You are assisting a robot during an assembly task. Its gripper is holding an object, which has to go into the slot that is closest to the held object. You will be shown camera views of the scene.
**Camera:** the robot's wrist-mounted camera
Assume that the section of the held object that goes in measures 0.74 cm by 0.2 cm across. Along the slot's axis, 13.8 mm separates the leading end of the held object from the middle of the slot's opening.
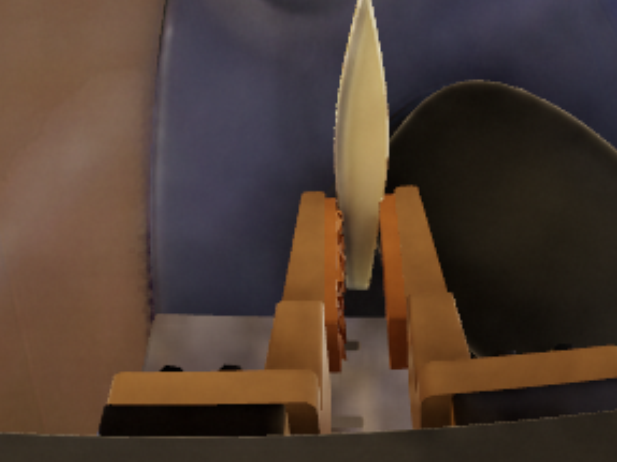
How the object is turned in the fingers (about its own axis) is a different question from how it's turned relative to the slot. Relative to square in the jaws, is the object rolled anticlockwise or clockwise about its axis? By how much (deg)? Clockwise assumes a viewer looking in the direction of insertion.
1 deg clockwise
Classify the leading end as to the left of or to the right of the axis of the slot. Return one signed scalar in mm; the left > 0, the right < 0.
-3.4
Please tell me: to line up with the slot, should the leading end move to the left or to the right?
left
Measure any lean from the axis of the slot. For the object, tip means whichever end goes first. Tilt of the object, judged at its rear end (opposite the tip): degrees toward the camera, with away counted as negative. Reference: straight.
6°
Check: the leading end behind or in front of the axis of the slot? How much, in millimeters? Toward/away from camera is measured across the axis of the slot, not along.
2.1 mm behind
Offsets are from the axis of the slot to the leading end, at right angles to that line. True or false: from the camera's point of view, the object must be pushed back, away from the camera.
False
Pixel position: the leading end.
[357, 286]
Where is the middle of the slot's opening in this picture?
[339, 345]
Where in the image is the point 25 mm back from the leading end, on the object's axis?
[360, 186]
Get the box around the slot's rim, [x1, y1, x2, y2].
[317, 340, 361, 350]
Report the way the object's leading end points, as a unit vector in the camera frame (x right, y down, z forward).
[0.00, 0.89, 0.45]
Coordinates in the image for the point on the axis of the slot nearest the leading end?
[340, 292]
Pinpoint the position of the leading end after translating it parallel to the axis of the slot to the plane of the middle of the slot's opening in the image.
[356, 339]
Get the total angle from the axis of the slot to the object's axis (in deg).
6
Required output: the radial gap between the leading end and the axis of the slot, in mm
4.0
